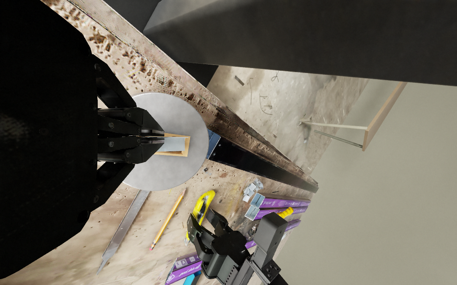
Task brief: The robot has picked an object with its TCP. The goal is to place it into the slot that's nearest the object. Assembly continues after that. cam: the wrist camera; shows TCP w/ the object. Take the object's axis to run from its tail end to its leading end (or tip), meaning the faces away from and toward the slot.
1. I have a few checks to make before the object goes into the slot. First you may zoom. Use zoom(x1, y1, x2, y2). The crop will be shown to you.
zoom(120, 110, 220, 210)
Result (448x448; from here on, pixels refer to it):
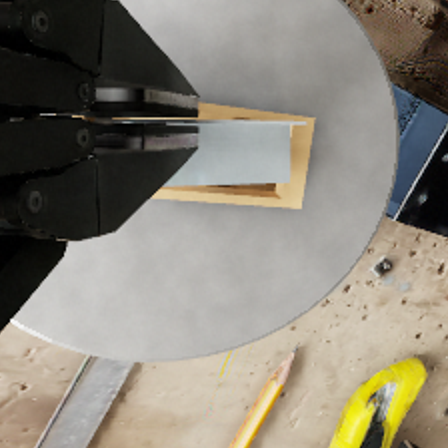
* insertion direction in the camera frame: [-0.46, -0.14, 0.88]
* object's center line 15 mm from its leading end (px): [207, 154]
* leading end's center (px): [198, 152]
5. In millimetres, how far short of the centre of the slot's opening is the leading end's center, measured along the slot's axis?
Can't tell exactly from nearly end-on: about 0 to 13 mm. A look from the side would settle it.
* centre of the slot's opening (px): [190, 151]
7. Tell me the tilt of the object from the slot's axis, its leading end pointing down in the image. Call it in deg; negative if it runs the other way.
7
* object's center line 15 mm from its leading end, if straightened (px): [204, 162]
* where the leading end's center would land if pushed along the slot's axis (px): [195, 147]
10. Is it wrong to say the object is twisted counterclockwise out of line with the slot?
No
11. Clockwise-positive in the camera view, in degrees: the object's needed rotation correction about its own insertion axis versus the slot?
7°
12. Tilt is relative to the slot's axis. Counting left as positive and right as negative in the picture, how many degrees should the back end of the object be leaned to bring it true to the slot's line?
3°
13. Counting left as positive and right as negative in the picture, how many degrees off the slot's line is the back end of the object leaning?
-3°
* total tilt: 7°
